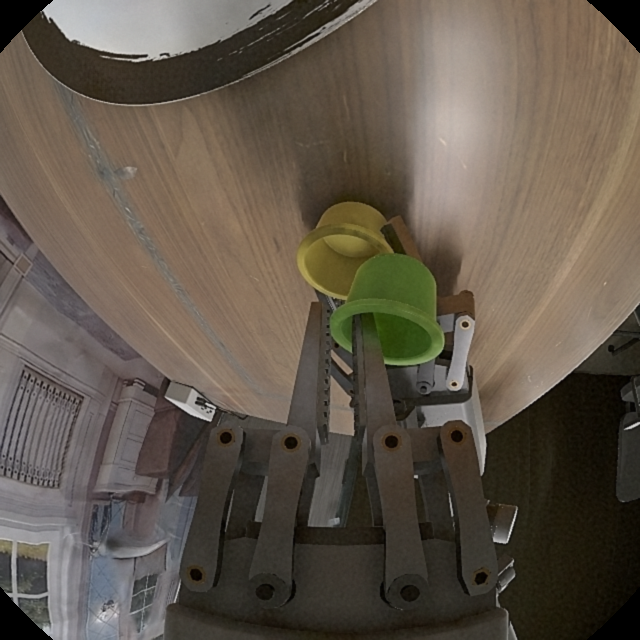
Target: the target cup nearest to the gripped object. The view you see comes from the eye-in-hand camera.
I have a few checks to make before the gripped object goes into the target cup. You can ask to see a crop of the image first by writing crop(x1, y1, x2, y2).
crop(140, 140, 470, 470)
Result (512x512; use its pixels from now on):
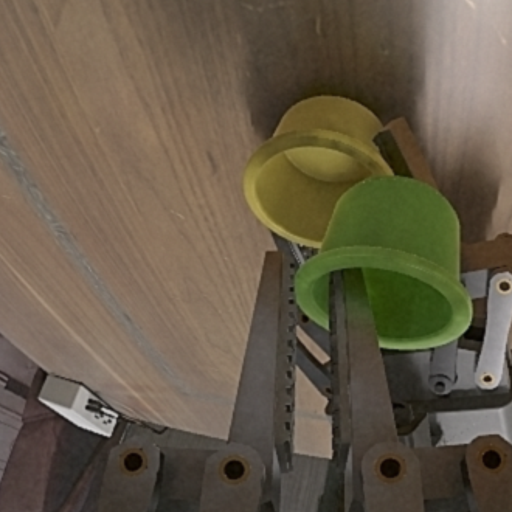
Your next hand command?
Tilt the gripped object's tail end 5 degrees right and 4 degrees closer to the camera, pivoting on its leading end. Move the gripped object 26.6 mm left and 6.9 mm farther from the camera. Then guide it straight in.
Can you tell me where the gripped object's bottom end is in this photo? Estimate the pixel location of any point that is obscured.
[397, 216]
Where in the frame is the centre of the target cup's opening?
[318, 199]
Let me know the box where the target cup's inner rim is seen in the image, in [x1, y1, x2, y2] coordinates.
[255, 147, 384, 242]
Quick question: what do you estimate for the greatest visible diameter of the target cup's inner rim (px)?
131
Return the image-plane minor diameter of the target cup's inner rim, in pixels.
91
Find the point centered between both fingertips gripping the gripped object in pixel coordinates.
[312, 286]
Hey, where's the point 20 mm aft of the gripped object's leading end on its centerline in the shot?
[388, 268]
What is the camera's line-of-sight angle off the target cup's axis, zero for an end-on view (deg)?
46
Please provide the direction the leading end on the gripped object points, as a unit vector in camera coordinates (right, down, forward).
[0.28, -0.83, 0.48]
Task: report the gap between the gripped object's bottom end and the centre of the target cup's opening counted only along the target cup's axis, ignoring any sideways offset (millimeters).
9.2
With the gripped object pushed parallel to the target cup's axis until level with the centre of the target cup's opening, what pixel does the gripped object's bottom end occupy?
[398, 196]
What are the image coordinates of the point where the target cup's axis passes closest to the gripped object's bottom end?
[314, 218]
